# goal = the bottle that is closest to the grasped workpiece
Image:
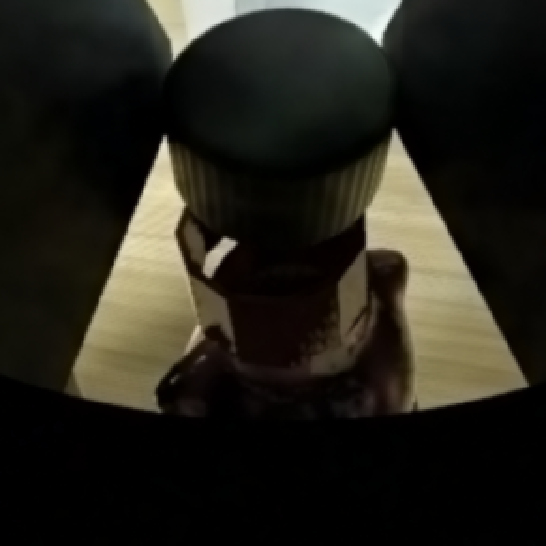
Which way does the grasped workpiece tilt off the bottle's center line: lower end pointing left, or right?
Left

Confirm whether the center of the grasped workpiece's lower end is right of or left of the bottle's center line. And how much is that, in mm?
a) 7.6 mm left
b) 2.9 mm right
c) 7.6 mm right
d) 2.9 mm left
b

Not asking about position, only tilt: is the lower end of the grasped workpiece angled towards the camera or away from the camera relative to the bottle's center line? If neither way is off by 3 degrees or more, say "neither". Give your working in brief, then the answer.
Lower end at (277, 148)
20 mm back along its center line: (276, 73)
If it were straight, that would be at (267, 53)
The difference has a component of 17.3 px towards the camera
At about 3.15 px/mm, that's 17.3 / 3.15 = 5.5 mm
Its top leans asin(5.5 / 20) = 16° that way, so its lower end points away from the camera
Final answer: Away

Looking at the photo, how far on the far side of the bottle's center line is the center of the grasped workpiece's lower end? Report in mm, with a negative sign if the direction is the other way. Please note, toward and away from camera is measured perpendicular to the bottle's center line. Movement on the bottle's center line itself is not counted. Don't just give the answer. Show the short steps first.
Lower end at (277, 148), bottle at (269, 218)
Gap along the axis ≈ 9.3 mm
Pushed straight on, it lands at (281, 186)
Its miss has a component of 30.3 px away from the camera
Scale that way ≈ 4.03 px/mm
Offset = 30.3 / 4.03 = 7.5 mm
Final answer: 7.5
